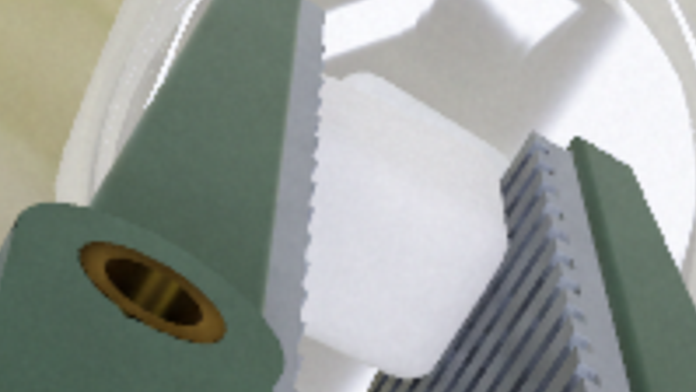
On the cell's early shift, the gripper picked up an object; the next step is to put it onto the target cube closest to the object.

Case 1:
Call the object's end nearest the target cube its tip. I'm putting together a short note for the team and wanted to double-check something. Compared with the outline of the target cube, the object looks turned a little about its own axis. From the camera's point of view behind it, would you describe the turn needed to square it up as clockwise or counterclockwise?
Clockwise

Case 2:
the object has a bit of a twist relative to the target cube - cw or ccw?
ccw

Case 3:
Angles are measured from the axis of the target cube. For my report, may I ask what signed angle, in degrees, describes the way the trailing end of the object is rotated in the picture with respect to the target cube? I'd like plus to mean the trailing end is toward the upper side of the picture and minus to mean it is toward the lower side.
-21°

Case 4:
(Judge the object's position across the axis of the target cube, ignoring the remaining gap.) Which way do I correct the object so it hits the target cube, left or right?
right

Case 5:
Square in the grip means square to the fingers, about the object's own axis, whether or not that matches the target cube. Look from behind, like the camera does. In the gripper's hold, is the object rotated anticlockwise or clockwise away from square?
It's rotated anticlockwise by 3 degrees.

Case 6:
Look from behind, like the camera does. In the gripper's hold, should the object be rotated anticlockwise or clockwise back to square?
It should be rotated clockwise by 3 degrees.

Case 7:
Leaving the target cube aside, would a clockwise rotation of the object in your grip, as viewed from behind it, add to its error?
No
